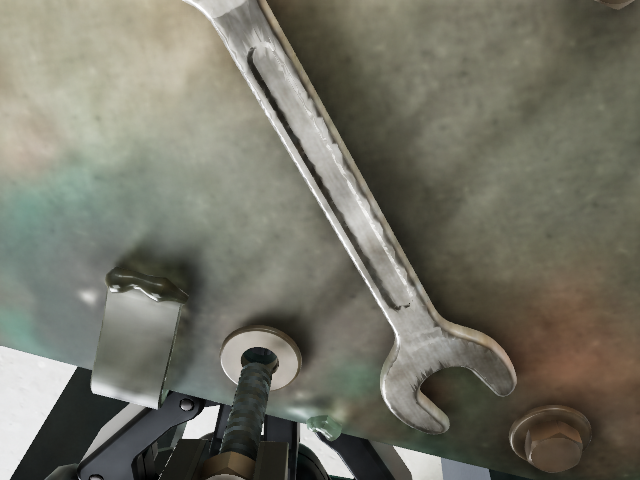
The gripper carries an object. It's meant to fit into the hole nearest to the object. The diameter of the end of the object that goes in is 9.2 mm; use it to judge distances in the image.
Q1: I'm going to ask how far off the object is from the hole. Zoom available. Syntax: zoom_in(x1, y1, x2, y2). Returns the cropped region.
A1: zoom_in(170, 290, 360, 480)
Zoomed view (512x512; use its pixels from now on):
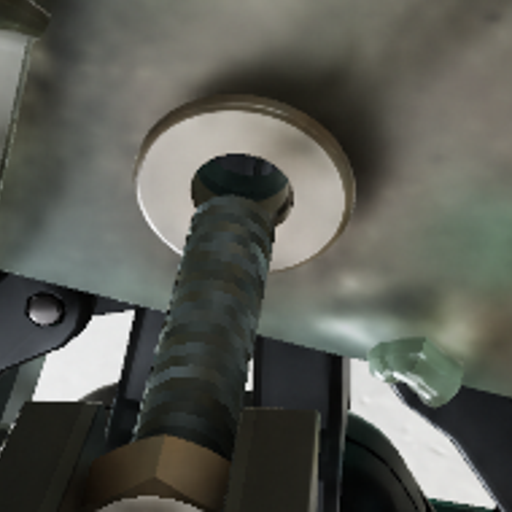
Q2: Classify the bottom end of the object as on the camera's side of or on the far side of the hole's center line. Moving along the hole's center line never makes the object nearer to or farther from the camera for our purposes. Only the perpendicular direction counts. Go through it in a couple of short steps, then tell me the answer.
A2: Leading end at [233, 226], hole at [242, 194]
Gap along the axis ≈ 3.3 mm
Pushed straight in, it lands at [238, 206]
Its miss has a component of 13.1 px away from the camera
Scale that way ≈ 7.21 px/mm
Offset = 13.1 / 7.21 = 1.8 mm
=> far side
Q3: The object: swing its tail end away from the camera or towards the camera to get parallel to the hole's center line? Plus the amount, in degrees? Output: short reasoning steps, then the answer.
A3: Leading end at [233, 226]
30 mm back along its center line: [188, 422]
If it were straight, that would be at [182, 444]
The difference has a component of 21.4 px towards the camera
At about 7.79 px/mm, that's 21.4 / 7.79 = 2.7 mm
Its tail end leans asin(2.7 / 30) = 5° that way, so its leading end points away from the camera
=> away, 5°
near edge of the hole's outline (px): [251, 154]
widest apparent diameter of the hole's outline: 105 px
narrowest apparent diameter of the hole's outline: 80 px
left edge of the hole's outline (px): [190, 182]
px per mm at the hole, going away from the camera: 7.2
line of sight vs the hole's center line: 41°
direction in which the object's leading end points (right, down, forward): [0.05, -0.40, 0.91]
